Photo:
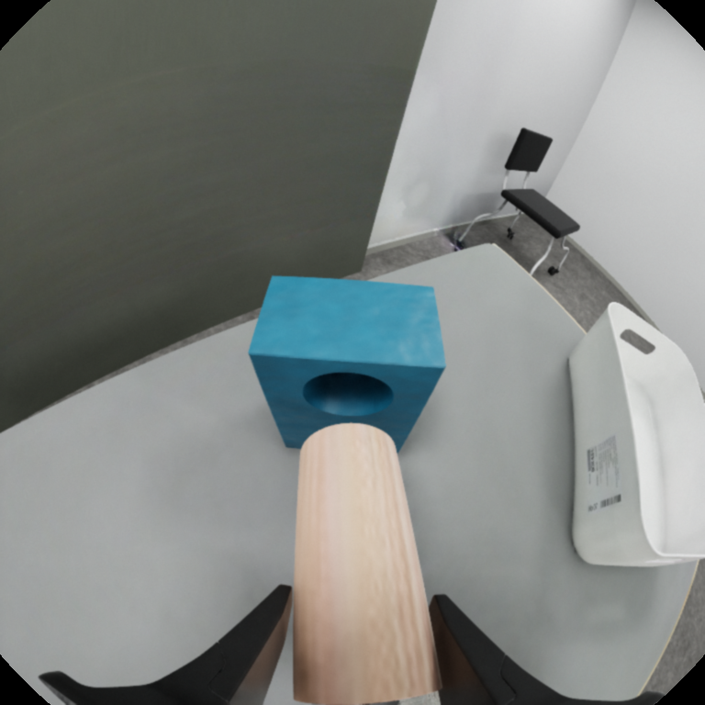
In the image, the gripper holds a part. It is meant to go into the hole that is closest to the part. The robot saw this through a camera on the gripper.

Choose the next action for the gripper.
Swing the part's tail end 6 degrees left and 22 degrees to the far side, pivoting on its leading end. Move the part 1.9 mm left and 1.3 mm to the near side. Then slide it straight in.
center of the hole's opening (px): (347, 396)
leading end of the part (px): (348, 456)
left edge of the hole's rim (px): (302, 393)
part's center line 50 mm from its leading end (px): (356, 558)
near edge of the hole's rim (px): (349, 372)
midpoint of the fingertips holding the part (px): (356, 602)
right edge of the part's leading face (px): (395, 454)
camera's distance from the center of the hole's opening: 15.8 cm
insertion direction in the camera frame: [0.05, -0.81, 0.59]
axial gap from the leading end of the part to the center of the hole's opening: 30.0 mm
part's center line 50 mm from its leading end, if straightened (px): (341, 566)
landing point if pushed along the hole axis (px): (351, 398)
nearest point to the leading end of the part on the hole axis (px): (344, 455)
